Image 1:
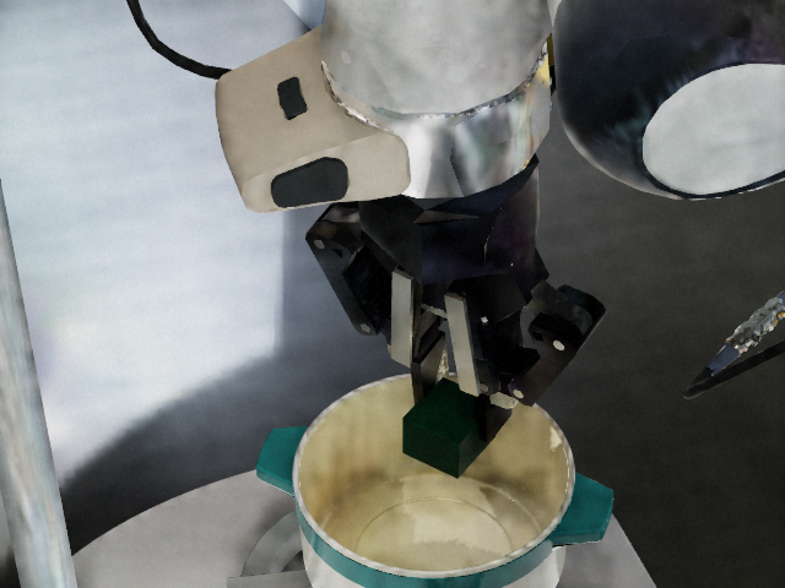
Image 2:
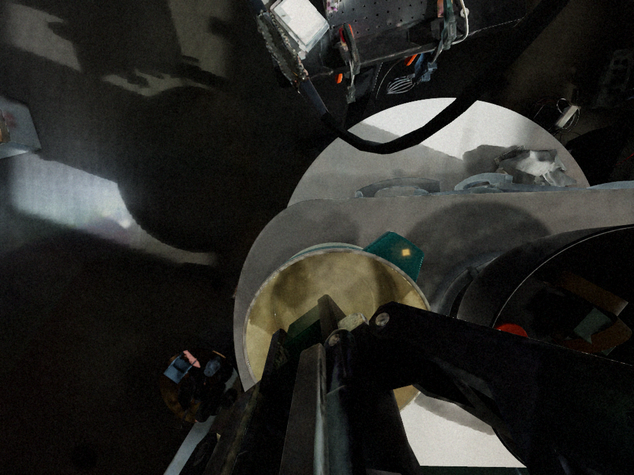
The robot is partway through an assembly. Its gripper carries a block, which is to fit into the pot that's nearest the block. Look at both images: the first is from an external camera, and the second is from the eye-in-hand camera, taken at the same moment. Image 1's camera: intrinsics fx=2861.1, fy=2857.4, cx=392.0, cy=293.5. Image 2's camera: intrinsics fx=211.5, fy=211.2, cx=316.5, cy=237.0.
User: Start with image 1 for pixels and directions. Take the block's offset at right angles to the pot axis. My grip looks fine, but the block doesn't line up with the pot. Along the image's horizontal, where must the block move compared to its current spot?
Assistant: To the left of it.
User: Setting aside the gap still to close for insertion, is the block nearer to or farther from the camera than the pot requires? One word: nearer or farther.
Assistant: farther
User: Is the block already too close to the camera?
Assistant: No
